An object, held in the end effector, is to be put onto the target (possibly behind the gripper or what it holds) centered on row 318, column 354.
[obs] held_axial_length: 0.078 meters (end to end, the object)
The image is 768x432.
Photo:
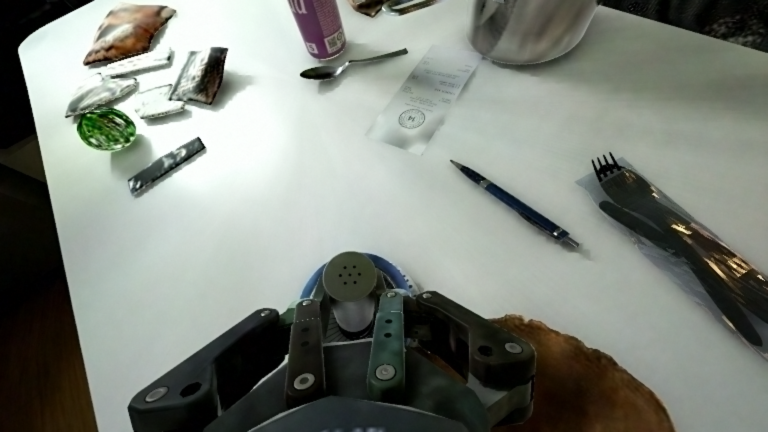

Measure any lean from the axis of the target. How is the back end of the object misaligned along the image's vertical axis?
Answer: Tilted up

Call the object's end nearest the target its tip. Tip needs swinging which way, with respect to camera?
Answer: Toward the camera.

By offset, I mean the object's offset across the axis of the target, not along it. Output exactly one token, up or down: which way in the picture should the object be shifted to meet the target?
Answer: down

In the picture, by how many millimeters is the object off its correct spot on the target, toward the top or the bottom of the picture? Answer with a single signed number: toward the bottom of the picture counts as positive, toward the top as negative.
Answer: -4.7 mm
